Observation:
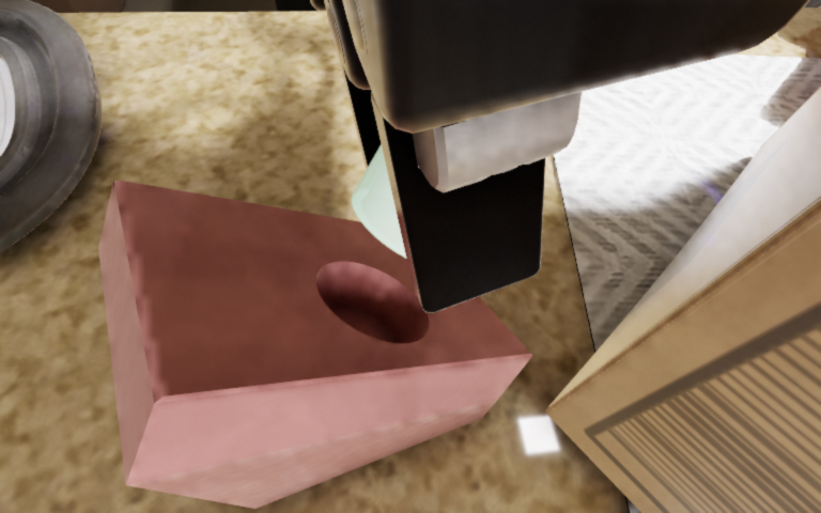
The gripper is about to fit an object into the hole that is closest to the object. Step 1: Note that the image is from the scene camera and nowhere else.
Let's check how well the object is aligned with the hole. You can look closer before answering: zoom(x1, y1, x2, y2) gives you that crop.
zoom(210, 70, 500, 360)
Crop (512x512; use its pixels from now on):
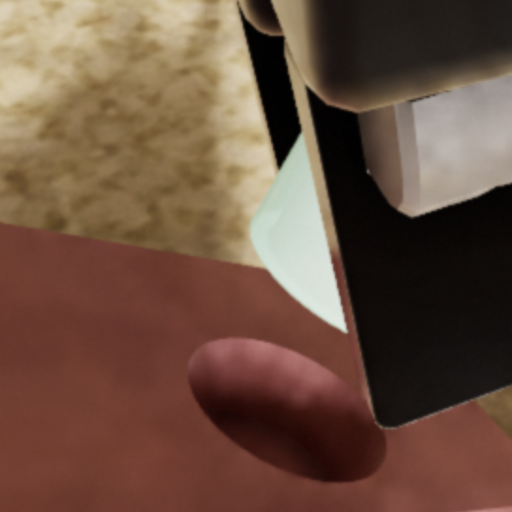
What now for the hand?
Tilt the object's back end 5° to the left and 2° away from the viewer, pivoting on its leading end. Move the object 1.5 mm to the right and 0.9 mm away from the viewer. Then push it straight in.
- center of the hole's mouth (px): (291, 404)
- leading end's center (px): (345, 280)
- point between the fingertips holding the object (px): (413, 281)
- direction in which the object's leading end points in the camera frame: [-0.52, 0.74, 0.42]
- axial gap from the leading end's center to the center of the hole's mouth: 17.7 mm
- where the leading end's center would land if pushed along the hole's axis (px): (278, 401)
